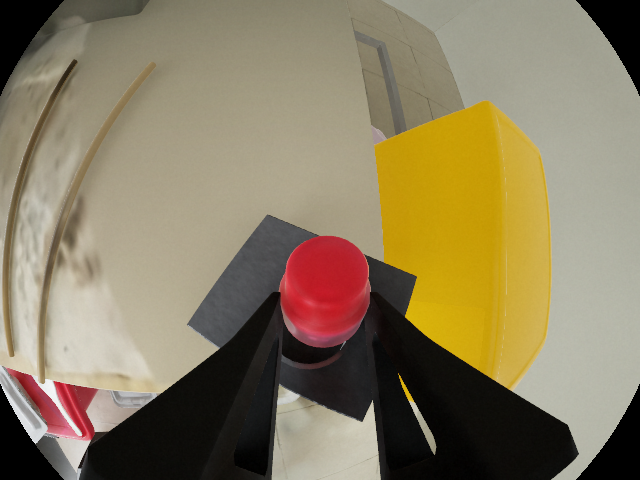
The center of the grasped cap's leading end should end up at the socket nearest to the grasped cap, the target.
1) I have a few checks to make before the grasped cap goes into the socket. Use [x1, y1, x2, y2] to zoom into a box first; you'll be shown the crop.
[190, 200, 390, 400]
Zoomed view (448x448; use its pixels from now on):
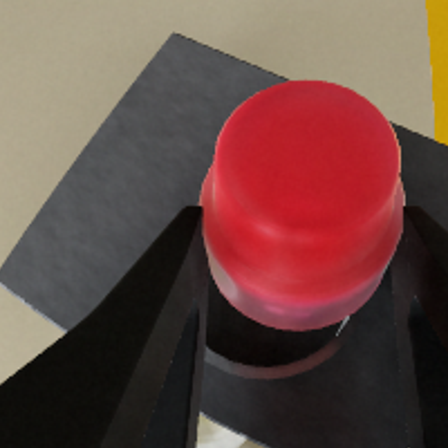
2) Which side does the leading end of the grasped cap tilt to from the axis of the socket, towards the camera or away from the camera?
towards
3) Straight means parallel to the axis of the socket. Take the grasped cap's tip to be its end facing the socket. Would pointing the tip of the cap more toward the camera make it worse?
Yes
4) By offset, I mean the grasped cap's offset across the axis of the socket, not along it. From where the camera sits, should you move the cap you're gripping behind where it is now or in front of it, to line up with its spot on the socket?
In front
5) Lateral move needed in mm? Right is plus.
-5.5 mm
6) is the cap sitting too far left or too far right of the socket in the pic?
too far right
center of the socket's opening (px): (267, 272)
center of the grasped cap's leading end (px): (298, 241)
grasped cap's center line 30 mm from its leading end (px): (307, 145)
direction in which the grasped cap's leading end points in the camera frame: [-0.03, 0.68, 0.74]
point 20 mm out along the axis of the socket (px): (265, 239)
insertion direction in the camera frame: [-0.03, 0.57, 0.82]
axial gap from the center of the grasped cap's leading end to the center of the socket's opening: 3.8 mm
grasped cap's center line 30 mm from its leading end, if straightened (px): (307, 172)
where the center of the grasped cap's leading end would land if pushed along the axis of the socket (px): (297, 248)
